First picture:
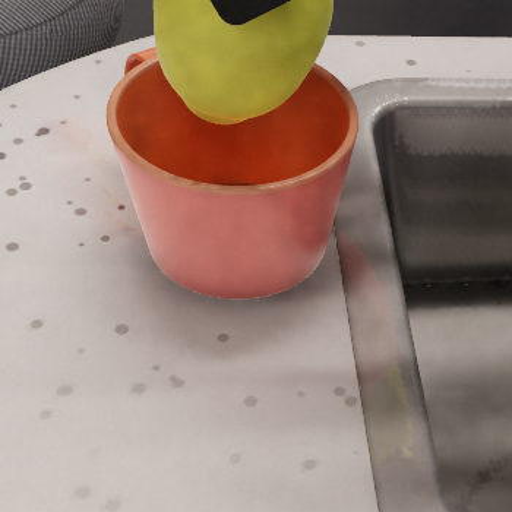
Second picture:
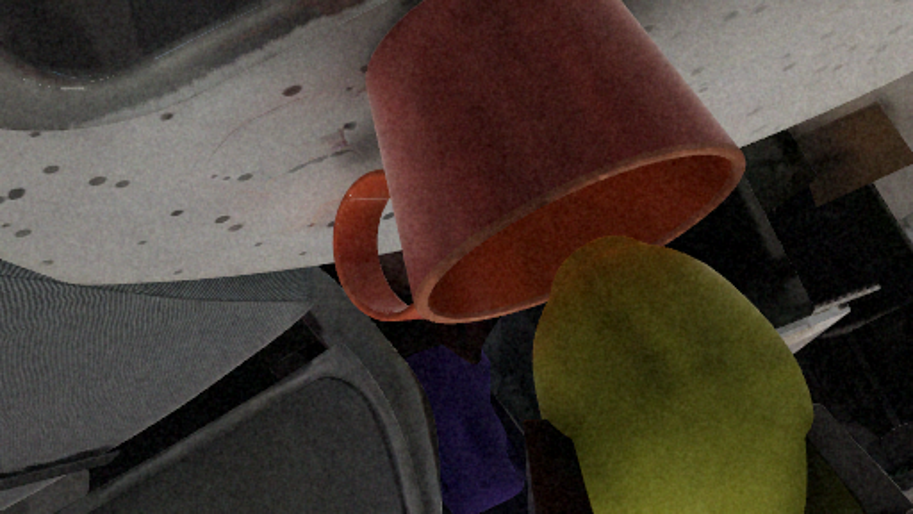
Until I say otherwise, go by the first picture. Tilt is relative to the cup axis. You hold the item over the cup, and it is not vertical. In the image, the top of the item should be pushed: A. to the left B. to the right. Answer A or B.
A
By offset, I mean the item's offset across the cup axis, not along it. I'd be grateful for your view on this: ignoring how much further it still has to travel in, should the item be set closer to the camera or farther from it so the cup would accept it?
farther
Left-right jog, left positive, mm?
-4.4 mm
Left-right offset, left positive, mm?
4.4 mm
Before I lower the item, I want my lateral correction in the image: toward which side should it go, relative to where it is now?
The right.
